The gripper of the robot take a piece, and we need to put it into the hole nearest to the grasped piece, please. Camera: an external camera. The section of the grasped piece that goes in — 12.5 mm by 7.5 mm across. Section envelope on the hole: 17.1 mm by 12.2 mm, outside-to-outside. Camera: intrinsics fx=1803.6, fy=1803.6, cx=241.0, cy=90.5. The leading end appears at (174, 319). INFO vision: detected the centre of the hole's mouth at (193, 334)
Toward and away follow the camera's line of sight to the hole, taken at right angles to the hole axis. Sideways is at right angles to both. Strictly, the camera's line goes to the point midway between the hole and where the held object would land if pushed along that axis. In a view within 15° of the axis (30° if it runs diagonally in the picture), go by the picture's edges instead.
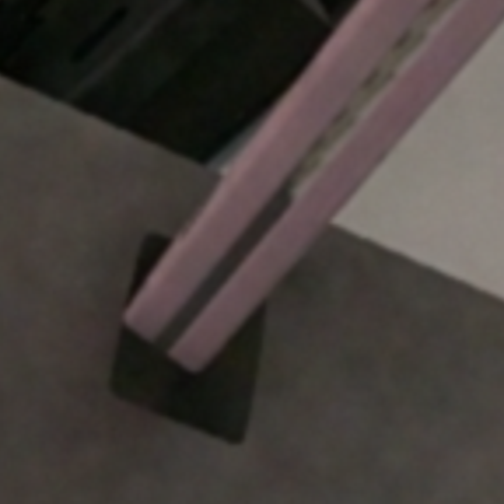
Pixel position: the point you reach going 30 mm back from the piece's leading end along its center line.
(352, 103)
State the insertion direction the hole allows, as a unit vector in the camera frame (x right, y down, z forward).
[-0.44, 0.60, 0.67]
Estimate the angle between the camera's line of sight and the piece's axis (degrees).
40.4°
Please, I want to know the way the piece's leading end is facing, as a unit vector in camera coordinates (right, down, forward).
[-0.44, 0.59, 0.68]
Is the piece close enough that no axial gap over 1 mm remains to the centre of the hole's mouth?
yes
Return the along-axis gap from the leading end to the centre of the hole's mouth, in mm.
0.3 mm
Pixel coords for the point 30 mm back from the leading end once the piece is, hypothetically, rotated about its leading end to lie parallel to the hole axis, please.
(353, 99)
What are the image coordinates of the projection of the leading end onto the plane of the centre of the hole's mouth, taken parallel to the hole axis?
(172, 321)
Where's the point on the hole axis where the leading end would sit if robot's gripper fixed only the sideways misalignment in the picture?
(194, 333)
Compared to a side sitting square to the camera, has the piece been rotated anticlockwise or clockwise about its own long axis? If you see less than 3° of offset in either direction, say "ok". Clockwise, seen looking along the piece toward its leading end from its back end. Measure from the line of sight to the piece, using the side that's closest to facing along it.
anticlockwise
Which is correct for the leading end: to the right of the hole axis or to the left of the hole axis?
left
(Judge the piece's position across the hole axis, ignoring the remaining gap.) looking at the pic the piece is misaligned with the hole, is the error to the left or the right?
to the left
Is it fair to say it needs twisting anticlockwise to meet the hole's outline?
Yes
